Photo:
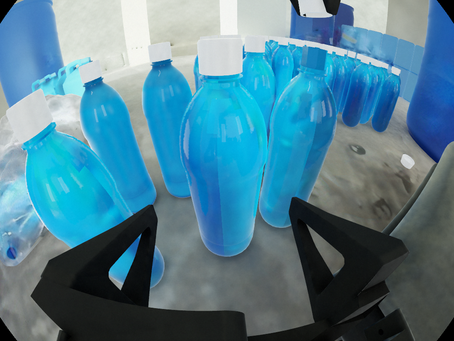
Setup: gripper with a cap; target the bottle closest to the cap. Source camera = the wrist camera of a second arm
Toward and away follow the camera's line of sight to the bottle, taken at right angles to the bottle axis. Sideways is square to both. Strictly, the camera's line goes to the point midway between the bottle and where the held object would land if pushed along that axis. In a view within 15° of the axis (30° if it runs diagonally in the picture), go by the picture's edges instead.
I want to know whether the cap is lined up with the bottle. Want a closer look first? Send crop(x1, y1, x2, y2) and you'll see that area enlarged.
crop(280, 0, 380, 100)
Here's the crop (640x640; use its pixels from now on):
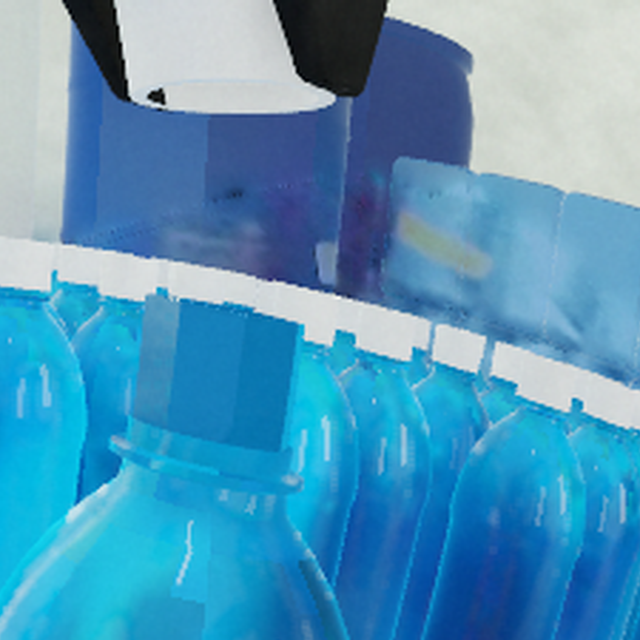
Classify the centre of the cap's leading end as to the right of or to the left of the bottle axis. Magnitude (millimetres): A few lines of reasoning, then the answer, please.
Lower end at (232, 97), bottle at (226, 307)
Gap along the axis ≈ 34.1 mm
Pushed straight on, it lands at (214, 305)
Its miss has a component of 12.2 px left
Scale that way ≈ 6.56 px/mm
Offset = 12.2 / 6.56 = 1.9 mm
Answer: Left, 1.9 mm
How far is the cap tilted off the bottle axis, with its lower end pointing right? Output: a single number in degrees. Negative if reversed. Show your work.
Lower end at (232, 97)
10 mm back along its center line: (223, 36)
If it were straight, that would be at (235, 37)
The difference has a component of 12.1 px left
At about 6.88 px/mm, that's 12.1 / 6.88 = 1.8 mm
Its upper end leans asin(1.8 / 10) = 10° that way, so its lower end points right
Answer: 10
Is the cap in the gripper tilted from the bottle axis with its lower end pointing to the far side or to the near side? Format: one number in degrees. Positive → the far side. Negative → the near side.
-3
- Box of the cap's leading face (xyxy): [129, 78, 335, 113]
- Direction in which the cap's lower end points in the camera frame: [0.16, 0.81, 0.57]
